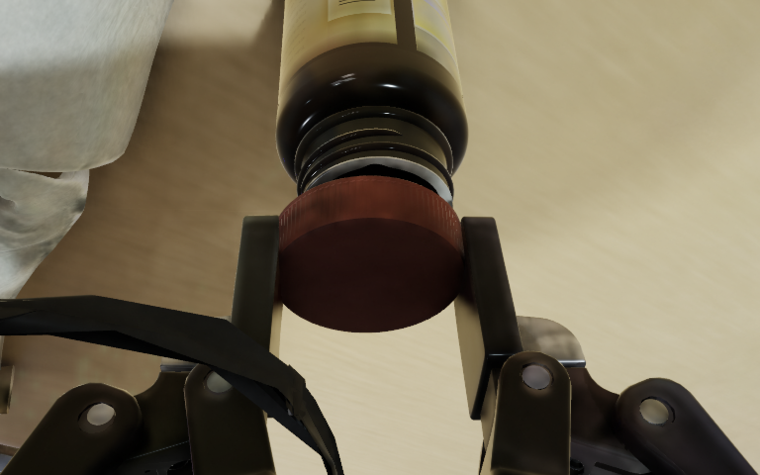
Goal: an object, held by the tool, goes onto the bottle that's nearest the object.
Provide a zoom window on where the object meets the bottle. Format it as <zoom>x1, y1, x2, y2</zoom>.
<zoom>150, 50, 490, 390</zoom>
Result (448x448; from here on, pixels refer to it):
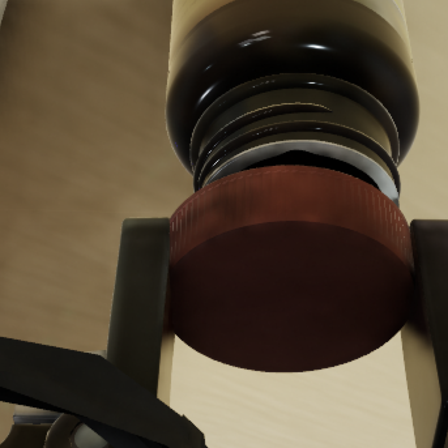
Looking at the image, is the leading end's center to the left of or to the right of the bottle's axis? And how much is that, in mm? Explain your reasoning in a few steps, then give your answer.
Leading end at [286, 252], bottle at [298, 215]
Gap along the axis ≈ 9.2 mm
Pushed straight on, it lands at [285, 210]
Its miss has a component of 12.5 px to the left
Scale that way ≈ 5.85 px/mm
Offset = 12.5 / 5.85 = 2.1 mm
Final answer: 2.1 mm left
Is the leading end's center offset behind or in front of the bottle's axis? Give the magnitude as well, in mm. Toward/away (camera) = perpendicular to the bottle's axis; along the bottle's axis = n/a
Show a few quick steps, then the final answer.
Leading end at [286, 252], bottle at [298, 215]
Gap along the axis ≈ 9.2 mm
Pushed straight on, it lands at [285, 210]
Its miss has a component of 6.0 px toward the viewer
Scale that way ≈ 3.88 px/mm
Offset = 6.0 / 3.88 = 1.5 mm
Final answer: 1.5 mm in front
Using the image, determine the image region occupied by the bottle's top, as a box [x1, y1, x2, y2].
[196, 144, 397, 277]
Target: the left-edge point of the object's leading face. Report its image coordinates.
[162, 256]
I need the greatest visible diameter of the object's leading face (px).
249
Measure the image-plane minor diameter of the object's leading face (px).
160
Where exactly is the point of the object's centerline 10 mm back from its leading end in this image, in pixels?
[288, 300]
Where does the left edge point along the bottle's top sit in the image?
[195, 220]
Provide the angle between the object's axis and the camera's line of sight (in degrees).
50
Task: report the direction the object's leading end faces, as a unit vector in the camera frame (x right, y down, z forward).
[-0.03, -0.77, 0.64]
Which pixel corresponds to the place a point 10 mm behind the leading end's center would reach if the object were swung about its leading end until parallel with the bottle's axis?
[288, 300]
